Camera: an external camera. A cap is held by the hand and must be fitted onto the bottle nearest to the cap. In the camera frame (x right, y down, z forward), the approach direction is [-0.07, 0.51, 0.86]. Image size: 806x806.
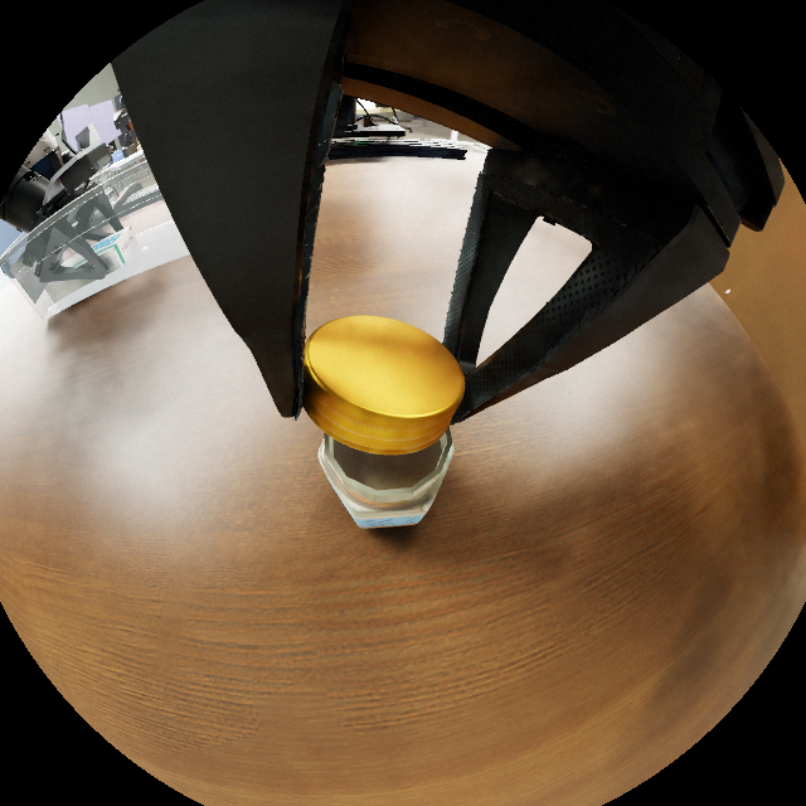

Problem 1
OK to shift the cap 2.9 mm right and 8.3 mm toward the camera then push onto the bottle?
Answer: No. Tilt the cap's back end 12.2° left and 15.0° toward the camera, pivoting on its bottom. Then make that move, and push it straight on.
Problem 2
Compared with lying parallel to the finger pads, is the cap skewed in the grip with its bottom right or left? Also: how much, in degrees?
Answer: Right, 0.1°
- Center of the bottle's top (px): x=387, y=432
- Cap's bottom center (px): x=377, y=391
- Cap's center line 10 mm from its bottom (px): x=386, y=361
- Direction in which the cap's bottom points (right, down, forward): [-0.27, 0.69, 0.67]
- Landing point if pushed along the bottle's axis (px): x=377, y=405
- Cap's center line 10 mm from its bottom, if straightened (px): x=377, y=368
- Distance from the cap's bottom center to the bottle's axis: 8.8 mm
